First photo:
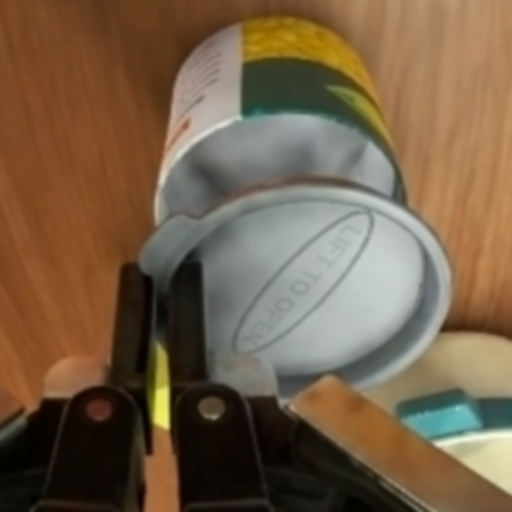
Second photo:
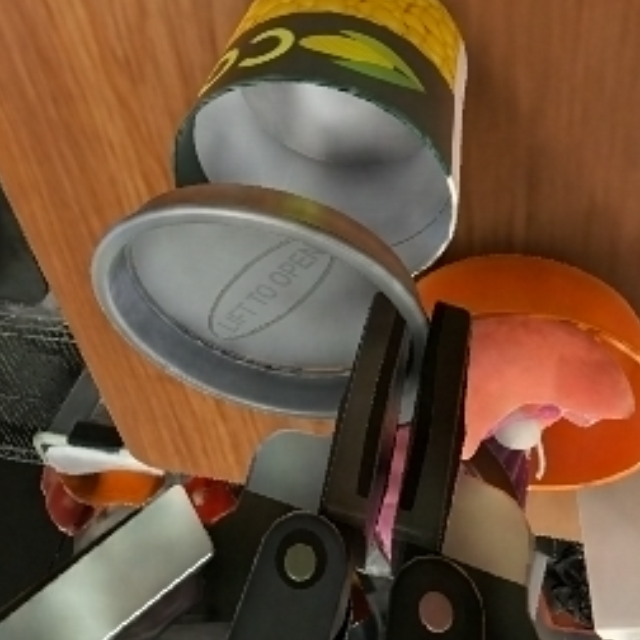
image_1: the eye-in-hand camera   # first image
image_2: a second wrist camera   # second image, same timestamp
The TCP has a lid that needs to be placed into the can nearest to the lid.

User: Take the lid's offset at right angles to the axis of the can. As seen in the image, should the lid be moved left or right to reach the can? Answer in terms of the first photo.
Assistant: Left

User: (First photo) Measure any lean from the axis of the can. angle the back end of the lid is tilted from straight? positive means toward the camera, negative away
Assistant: +6°

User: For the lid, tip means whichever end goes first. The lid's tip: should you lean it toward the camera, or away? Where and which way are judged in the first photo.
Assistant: toward
